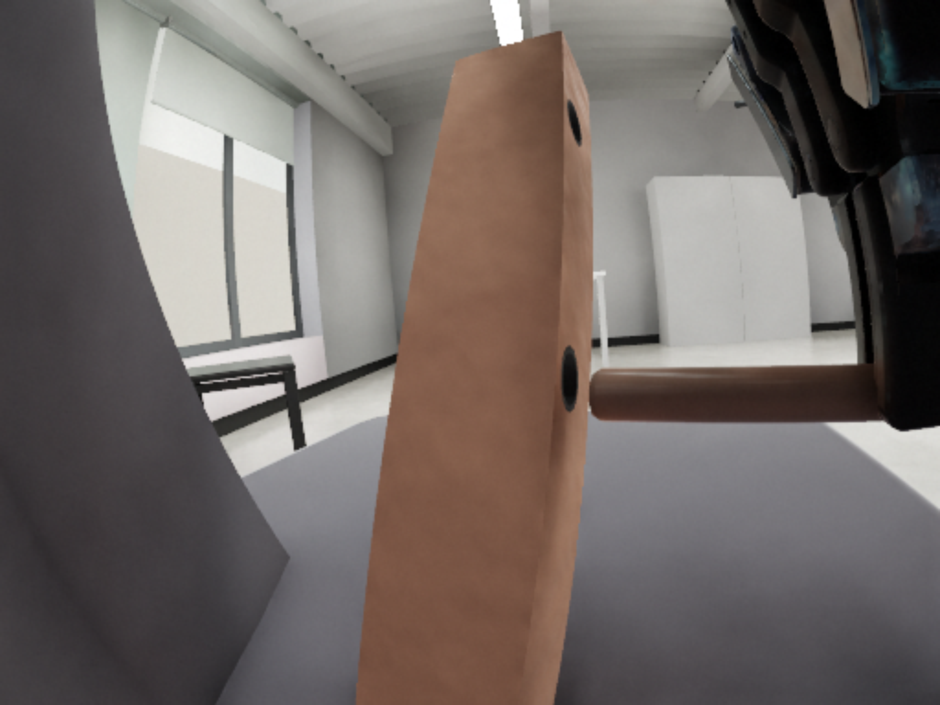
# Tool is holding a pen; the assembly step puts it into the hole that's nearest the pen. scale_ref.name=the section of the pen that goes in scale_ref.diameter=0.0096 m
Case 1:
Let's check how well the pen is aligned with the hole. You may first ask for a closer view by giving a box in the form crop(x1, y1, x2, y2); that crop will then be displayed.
crop(530, 280, 800, 550)
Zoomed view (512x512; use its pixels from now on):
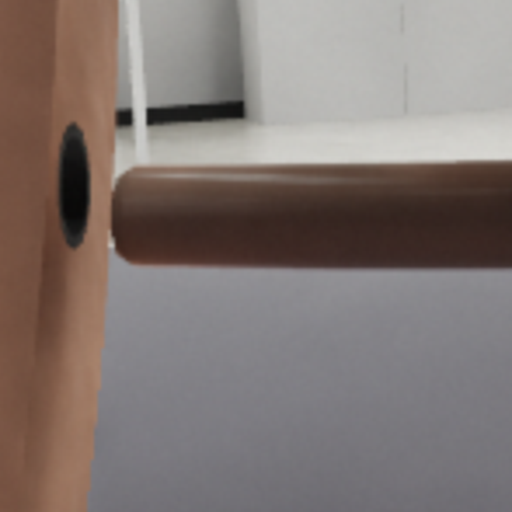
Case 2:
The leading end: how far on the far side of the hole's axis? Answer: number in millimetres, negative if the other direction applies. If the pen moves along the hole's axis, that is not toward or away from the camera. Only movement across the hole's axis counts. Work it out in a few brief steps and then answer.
Leading end at (121, 215), hole at (75, 185)
Gap along the axis ≈ 5.7 mm
Pushed straight in, it lands at (64, 215)
Its miss has a component of 10.9 px nearer to the camera
Scale that way ≈ 2.71 px/mm
Offset = 10.9 / 2.71 = 4.0 mm
So: -4.0
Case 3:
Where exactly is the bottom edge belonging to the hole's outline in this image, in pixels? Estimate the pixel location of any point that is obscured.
(75, 238)
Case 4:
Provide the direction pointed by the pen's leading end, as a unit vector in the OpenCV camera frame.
[-0.86, 0.02, 0.51]
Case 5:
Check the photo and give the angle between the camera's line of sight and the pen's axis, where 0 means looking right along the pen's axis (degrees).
75
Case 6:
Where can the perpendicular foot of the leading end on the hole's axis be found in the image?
(130, 185)
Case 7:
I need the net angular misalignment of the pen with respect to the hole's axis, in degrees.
3
